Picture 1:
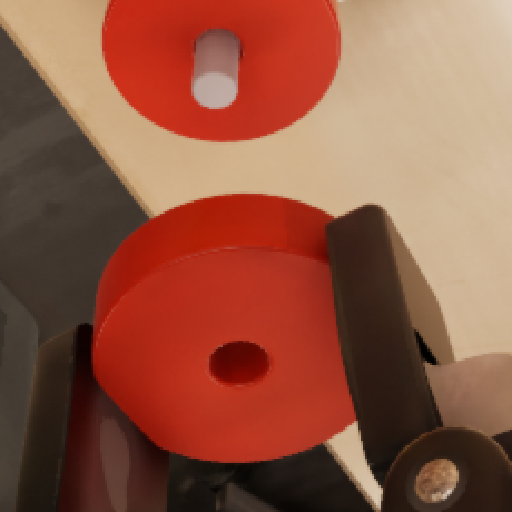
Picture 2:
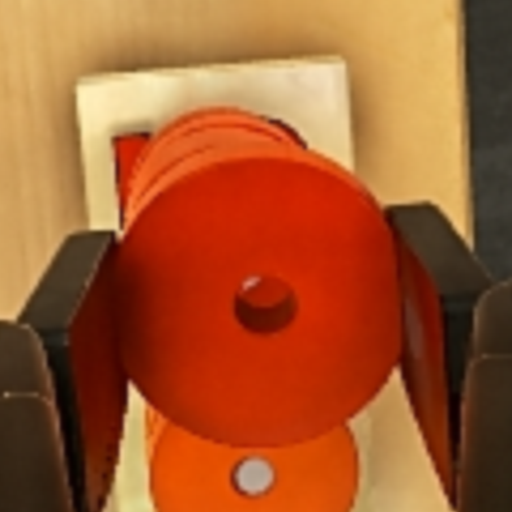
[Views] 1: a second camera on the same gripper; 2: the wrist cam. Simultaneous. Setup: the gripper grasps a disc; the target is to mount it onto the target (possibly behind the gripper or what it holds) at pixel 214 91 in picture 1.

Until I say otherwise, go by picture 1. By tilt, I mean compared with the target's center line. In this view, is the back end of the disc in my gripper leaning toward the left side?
No
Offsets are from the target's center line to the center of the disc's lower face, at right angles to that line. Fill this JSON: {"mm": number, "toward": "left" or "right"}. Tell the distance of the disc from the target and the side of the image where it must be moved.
{"mm": 5.0, "toward": "left"}
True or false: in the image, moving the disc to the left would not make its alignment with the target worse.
True
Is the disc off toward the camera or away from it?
away
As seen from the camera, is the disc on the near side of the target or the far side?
far
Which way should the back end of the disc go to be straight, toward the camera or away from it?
Away from the camera, by 3°.
